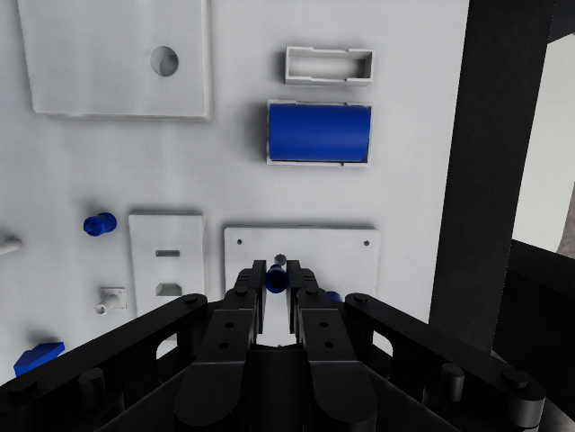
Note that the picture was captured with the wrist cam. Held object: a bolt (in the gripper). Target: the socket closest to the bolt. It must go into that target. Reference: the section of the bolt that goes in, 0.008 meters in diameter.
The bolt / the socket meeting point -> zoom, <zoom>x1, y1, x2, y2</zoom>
<zoom>230, 220, 330, 320</zoom>
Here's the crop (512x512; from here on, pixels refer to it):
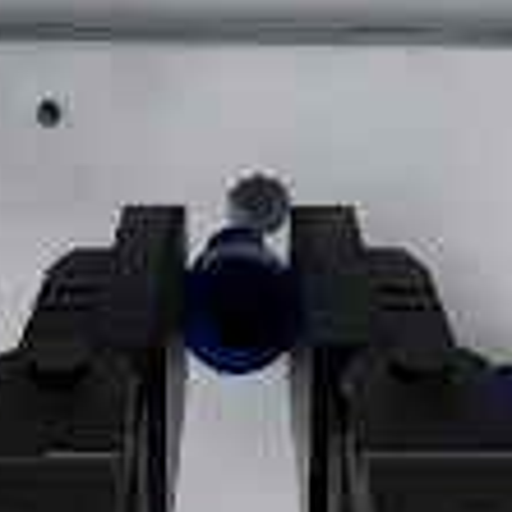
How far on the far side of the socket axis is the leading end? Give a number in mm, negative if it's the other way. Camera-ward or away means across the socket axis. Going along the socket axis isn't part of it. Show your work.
Leading end at [235, 257], socket at [257, 206]
Gap along the axis ≈ 22.9 mm
Pushed straight in, it lands at [237, 195]
Its miss has a component of 10.8 px closer to the camera
Scale that way ≈ 6.78 px/mm
Offset = 10.8 / 6.78 = 1.6 mm
=> -1.6
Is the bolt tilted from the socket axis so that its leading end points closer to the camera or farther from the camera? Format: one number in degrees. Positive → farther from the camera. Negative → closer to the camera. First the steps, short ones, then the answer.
If it were straight, the bolt would be seen about 22° from end-on
It's seen about 12° from end-on
Its rear end leans 22 - 12 = 10° closer to the camera, so its leading end points farther from the camera
=> 10
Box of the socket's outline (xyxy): [225, 176, 289, 236]
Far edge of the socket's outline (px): [257, 236]
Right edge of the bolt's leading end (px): [268, 257]
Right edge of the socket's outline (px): [290, 206]
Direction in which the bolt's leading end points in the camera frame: [-0.05, -0.02, 1.00]
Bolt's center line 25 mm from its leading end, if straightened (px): [232, 347]
